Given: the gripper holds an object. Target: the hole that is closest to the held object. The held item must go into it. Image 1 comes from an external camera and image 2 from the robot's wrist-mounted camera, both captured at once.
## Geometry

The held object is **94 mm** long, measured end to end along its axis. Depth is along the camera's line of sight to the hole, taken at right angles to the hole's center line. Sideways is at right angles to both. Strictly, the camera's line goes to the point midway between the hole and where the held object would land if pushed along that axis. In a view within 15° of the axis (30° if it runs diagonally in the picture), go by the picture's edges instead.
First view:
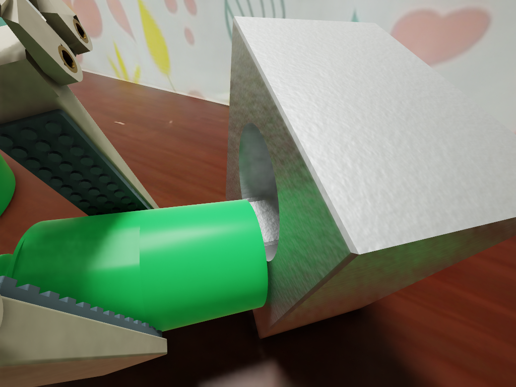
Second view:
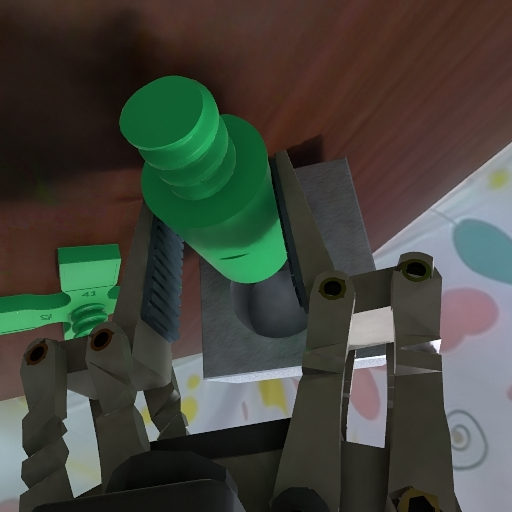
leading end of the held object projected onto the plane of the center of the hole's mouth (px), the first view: (254, 250)
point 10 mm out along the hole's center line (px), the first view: (226, 196)
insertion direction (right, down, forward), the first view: [0.96, -0.14, 0.26]
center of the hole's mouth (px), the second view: (277, 287)
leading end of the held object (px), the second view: (249, 242)
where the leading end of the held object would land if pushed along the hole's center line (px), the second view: (250, 244)
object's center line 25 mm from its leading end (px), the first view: (185, 262)
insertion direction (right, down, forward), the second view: [0.22, 0.37, 0.90]
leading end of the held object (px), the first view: (249, 251)
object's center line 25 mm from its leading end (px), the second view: (236, 222)
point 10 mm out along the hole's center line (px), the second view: (273, 280)
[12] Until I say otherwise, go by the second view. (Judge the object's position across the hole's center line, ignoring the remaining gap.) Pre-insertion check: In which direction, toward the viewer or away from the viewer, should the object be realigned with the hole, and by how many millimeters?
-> Toward the viewer, 27.2 mm
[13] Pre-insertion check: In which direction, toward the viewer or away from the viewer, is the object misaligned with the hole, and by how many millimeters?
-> Away from the viewer, 27.2 mm
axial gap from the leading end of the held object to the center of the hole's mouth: 1.8 mm
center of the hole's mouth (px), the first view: (254, 192)
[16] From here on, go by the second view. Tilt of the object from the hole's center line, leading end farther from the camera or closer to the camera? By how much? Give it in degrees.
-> 3° farther
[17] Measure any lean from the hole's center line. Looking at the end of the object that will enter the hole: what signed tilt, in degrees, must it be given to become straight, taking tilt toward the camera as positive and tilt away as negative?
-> 3°
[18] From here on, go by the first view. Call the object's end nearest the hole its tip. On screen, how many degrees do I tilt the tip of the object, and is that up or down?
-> 2°, up
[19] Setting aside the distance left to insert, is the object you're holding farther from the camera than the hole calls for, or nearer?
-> Farther
